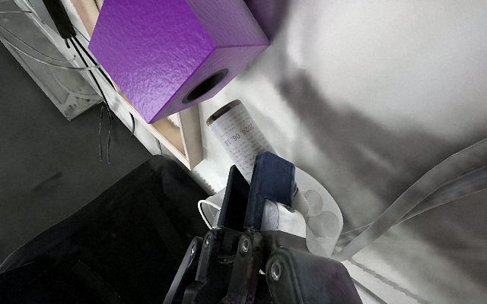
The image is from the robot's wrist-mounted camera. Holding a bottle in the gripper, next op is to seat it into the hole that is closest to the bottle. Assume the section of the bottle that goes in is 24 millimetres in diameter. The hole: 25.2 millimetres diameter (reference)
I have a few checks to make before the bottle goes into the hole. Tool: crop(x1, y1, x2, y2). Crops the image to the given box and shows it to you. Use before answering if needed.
crop(130, 30, 260, 160)
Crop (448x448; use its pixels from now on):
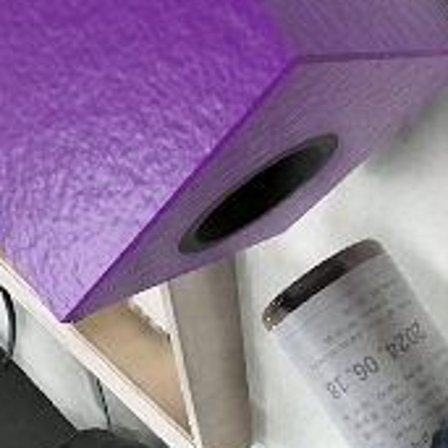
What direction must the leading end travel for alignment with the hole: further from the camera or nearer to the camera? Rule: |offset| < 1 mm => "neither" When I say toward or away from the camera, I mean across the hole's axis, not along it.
Nearer
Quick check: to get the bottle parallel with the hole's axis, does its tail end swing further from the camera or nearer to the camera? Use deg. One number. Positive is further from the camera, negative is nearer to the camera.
3
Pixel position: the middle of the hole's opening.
(260, 196)
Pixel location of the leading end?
(316, 275)
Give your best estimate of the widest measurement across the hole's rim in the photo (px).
159
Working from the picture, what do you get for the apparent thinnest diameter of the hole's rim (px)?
36
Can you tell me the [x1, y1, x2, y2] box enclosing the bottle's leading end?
[257, 233, 373, 316]
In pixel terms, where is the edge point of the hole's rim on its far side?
(269, 209)
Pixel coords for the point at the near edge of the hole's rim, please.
(248, 180)
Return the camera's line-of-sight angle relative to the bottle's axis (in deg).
83
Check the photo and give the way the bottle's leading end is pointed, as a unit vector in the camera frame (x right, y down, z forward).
[-0.57, -0.82, -0.10]
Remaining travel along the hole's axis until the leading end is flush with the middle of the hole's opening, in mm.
14.9 mm
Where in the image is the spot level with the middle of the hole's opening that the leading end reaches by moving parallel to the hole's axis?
(261, 199)
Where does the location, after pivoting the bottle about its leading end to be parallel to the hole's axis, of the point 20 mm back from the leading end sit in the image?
(386, 373)
